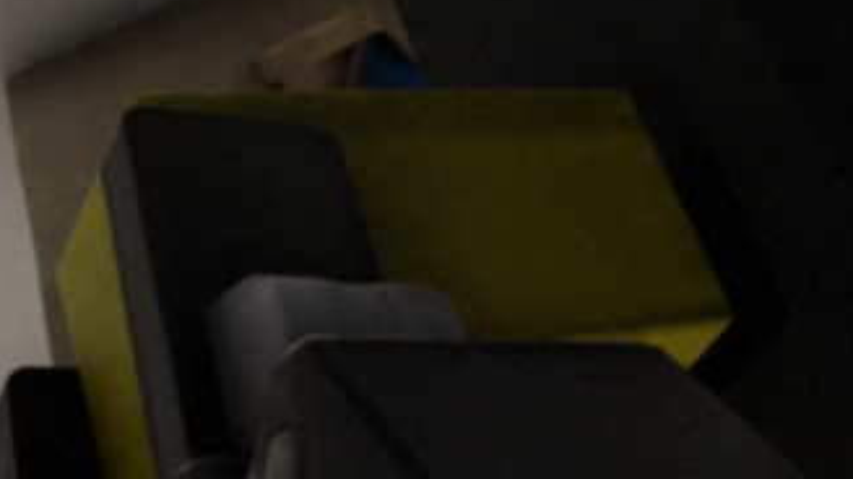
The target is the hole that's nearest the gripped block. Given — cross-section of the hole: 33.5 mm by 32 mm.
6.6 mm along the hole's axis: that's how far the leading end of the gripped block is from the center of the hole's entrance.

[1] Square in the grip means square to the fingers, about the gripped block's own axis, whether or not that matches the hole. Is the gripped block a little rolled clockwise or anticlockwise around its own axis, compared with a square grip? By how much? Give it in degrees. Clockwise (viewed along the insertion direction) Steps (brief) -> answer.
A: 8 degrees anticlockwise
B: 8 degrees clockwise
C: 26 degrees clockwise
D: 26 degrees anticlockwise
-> Across its leading end, its midline runs from (570, 160) to (675, 389)
Square in the fingers, that would run from (563, 171) to (684, 378)
So it's rolled about 8° clockwise
Answer: B
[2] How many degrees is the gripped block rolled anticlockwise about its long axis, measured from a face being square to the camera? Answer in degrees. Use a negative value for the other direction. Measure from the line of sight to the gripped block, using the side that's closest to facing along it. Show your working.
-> Across its leading end, its midline runs from (570, 160) to (675, 389)
Square to the camera, that would run from (606, 135) to (635, 407)
So it's rolled about 29° anticlockwise
Answer: +29
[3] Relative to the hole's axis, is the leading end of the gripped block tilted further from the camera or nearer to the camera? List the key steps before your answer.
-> Leading end at (620, 269)
50 mm back along its center line: (219, 310)
If it were straight, that would be at (208, 315)
The difference has a component of 10.1 px nearer to the camera
At about 3.49 px/mm, that's 10.1 / 3.49 = 2.9 mm
Its tail end leans asin(2.9 / 50) = 3° that way, so its leading end points further from the camera
Answer: Further
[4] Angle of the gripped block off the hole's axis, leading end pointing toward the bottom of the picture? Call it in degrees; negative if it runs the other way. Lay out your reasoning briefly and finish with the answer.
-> Leading end at (620, 269)
50 mm back along its center line: (219, 310)
If it were straight, that would be at (208, 315)
The difference has a component of 3.6 px toward the top of the picture
At about 10.23 px/mm, that's 3.6 / 10.23 = 0.4 mm
Its tail end leans asin(0.4 / 50) = 0° that way
Answer: 0
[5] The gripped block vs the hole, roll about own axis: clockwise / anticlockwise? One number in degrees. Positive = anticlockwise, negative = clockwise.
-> -1
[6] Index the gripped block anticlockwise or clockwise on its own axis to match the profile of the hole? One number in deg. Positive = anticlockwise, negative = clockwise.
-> +1
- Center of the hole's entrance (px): (668, 266)
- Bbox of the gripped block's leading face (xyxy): [517, 85, 745, 452]
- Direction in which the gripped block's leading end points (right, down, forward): [0.82, 0.01, 0.57]
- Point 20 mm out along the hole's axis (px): (523, 282)
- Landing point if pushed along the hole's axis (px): (666, 264)
